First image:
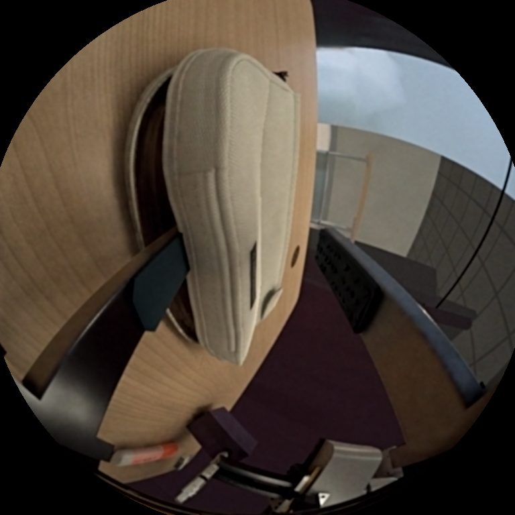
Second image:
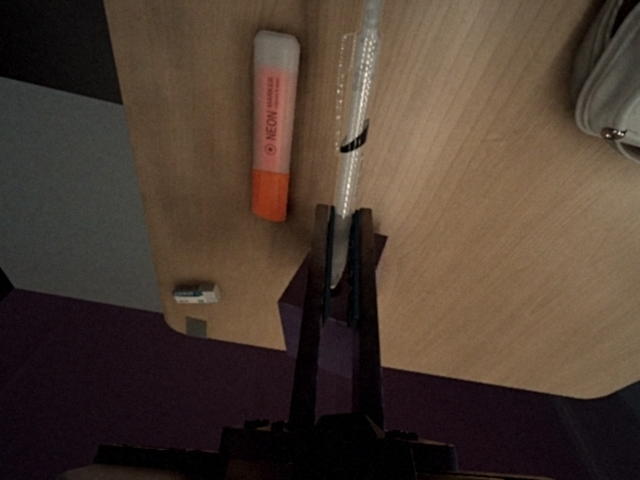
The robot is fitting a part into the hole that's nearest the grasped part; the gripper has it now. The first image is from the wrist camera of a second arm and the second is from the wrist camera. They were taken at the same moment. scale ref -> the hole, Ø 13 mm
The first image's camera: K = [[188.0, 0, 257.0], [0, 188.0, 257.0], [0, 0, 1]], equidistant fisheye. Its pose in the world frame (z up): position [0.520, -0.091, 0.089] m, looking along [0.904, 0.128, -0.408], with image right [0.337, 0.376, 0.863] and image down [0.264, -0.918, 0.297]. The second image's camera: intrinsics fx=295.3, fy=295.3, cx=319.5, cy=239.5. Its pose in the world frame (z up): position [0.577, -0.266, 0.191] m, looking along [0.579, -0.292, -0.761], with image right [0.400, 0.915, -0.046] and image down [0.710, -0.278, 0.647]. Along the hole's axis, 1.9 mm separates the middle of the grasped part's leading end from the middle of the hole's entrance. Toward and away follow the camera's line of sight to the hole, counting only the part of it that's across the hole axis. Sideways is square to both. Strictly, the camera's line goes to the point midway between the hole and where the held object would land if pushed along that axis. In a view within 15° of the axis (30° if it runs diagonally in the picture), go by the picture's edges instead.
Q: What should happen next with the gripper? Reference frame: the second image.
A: Swing the part's back end 5 degrees left and 3 degrees away from the camera, pivoting on its leading end. Then slide it straight in.
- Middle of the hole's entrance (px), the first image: (227, 452)
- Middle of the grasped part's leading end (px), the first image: (226, 452)
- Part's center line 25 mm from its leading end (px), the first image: (221, 457)
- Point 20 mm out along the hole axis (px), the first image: (222, 456)
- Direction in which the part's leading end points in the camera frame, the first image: [0.08, 0.64, 0.77]
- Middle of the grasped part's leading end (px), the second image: (332, 286)
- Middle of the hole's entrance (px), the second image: (332, 288)
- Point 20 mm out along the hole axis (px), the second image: (332, 266)
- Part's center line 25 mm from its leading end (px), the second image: (335, 259)
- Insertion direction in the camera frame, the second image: [0.02, 0.76, 0.65]
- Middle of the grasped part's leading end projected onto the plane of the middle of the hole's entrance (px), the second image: (332, 288)
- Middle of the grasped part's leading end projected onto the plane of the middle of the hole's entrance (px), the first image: (226, 451)
